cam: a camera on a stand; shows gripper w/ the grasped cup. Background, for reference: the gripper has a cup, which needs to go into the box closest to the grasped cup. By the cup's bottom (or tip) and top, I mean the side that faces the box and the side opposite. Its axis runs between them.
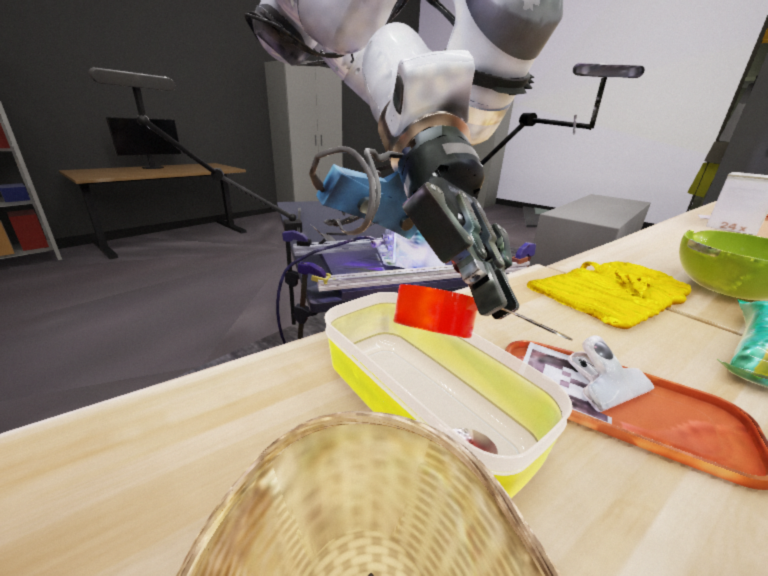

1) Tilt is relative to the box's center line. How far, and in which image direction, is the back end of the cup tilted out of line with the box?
4° to the right
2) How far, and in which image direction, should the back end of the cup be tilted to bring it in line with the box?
4° to the left
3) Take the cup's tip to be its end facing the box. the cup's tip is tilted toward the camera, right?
yes
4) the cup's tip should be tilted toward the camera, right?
no
